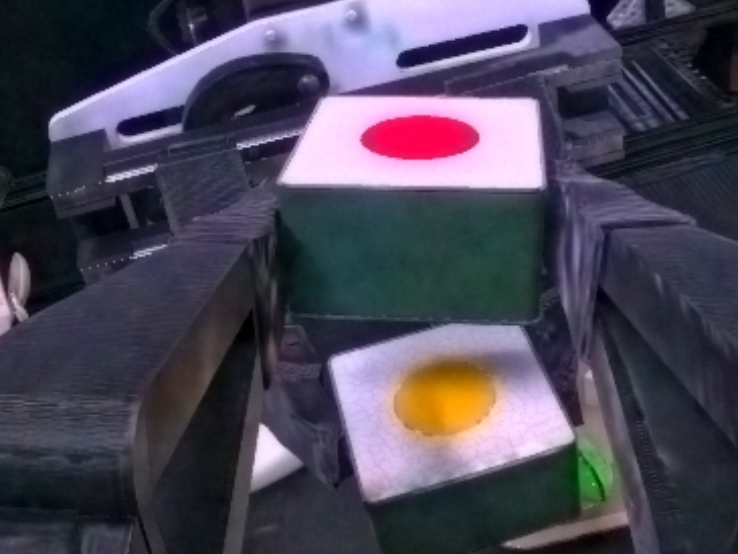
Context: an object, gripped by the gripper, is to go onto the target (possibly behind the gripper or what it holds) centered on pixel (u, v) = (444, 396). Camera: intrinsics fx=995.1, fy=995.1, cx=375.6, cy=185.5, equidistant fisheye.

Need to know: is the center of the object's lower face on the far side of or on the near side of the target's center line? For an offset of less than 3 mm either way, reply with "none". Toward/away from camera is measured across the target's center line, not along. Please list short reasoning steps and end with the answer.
Bottom at (422, 262), target at (444, 396)
Gap along the axis ≈ 27.7 mm
Pushed straight on, it lands at (444, 381)
Its miss has a component of 14.6 px to the far side
Scale that way ≈ 3.99 px/mm
Offset = 14.6 / 3.99 = 3.7 mm
Answer: far side

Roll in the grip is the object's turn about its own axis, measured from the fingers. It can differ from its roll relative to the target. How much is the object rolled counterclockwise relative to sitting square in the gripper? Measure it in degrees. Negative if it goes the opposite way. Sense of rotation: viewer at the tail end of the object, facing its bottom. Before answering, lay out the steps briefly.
Across its bottom, its midline runs from (308, 259) to (538, 265)
Square in the fingers, that would run from (306, 265) to (537, 258)
So it's rolled about 6° clockwise
Answer: -6

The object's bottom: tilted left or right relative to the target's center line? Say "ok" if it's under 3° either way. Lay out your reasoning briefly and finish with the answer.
Bottom at (422, 262)
20 mm back along its center line: (420, 147)
If it were straight, that would be at (402, 159)
The difference has a component of 19.5 px right
At about 6.59 px/mm, that's 19.5 / 6.59 = 3.0 mm
Its tail end leans asin(3.0 / 20) = 9° that way, so its bottom points left
Answer: left

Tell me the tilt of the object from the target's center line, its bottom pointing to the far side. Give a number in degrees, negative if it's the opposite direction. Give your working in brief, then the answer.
If it were straight, the object would be seen about 52° from end-on
It's seen about 62° from end-on
Its tail end leans 62 - 52 = 10° to the far side, so its bottom points to the near side
Answer: -10

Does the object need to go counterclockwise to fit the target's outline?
Yes

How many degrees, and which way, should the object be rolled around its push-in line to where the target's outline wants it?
18° counterclockwise.

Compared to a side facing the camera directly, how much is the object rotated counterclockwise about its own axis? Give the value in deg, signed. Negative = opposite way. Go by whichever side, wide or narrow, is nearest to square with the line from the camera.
-5
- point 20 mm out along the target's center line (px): (428, 312)
